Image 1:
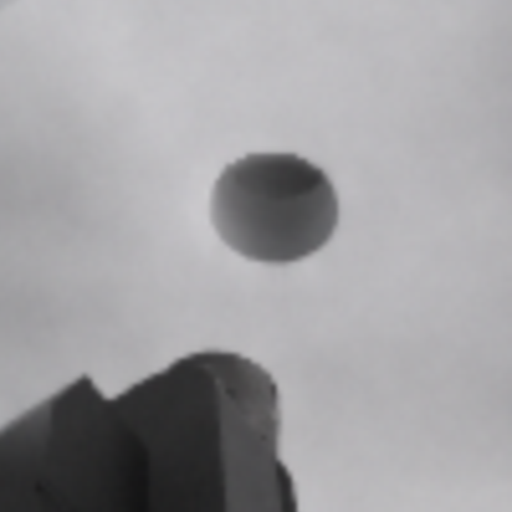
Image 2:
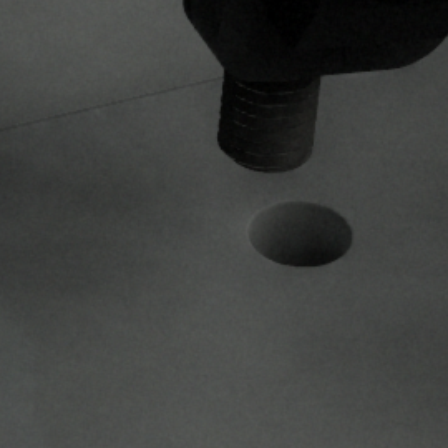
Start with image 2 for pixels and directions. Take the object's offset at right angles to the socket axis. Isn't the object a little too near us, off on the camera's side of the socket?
Yes

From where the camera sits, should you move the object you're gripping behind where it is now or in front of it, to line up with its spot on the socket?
Behind

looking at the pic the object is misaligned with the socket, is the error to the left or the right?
to the left
